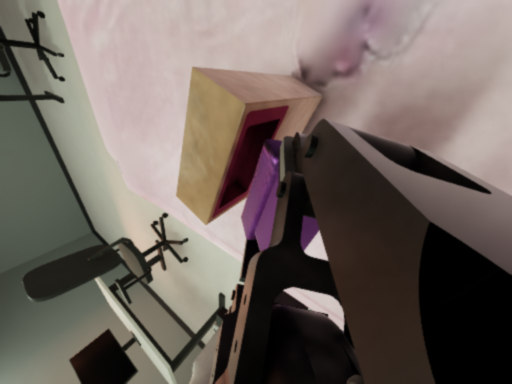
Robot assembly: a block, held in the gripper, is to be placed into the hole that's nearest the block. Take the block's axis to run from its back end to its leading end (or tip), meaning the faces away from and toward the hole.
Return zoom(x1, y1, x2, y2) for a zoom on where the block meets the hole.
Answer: zoom(150, 50, 340, 240)
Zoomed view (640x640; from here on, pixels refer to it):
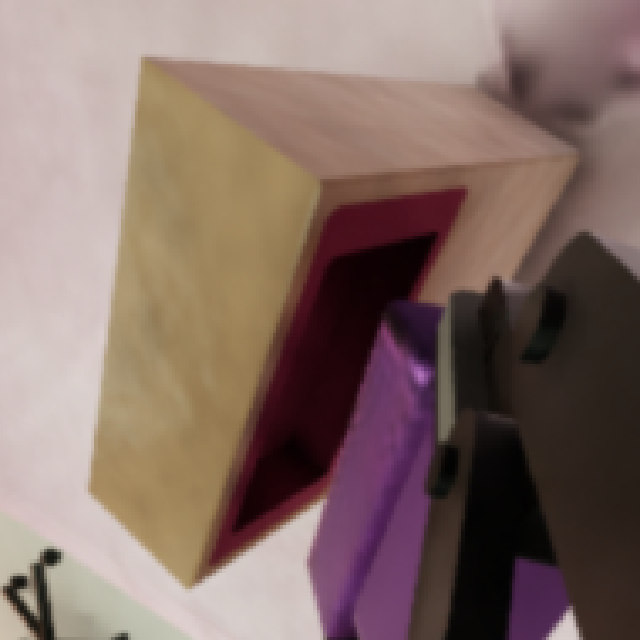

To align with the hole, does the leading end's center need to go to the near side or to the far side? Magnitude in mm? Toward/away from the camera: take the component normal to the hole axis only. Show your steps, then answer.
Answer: Leading end at (417, 457), hole at (327, 394)
Gap along the axis ≈ 21.0 mm
Pushed straight in, it lands at (336, 392)
Its miss has a component of 5.9 px to the far side
Scale that way ≈ 1.84 px/mm
Offset = 5.9 / 1.84 = 3.2 mm
So: near side, 3.2 mm

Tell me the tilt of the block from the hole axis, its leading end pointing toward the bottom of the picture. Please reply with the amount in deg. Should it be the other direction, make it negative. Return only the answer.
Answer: -19

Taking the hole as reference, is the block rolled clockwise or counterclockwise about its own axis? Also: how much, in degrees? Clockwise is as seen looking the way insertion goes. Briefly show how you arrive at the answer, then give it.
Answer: Across its leading end, its midline runs from (339, 455) to (488, 460)
Matched to the hole, that would run from (340, 451) to (486, 464)
So it's rolled about 3° counterclockwise
So: counterclockwise, 3°

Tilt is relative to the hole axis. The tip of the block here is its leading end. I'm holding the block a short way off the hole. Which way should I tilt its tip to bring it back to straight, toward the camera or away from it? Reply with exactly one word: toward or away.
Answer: toward

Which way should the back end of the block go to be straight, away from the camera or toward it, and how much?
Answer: Away from the camera, 35 degrees.

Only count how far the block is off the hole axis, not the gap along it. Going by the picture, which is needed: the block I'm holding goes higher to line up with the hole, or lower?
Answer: lower

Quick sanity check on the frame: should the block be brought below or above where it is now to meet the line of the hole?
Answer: Below

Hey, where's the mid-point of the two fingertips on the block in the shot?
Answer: (434, 501)

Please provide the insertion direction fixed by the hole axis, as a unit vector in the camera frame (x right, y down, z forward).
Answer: [-0.74, -0.62, 0.25]

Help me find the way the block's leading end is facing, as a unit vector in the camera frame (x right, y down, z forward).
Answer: [-0.24, -0.68, 0.69]
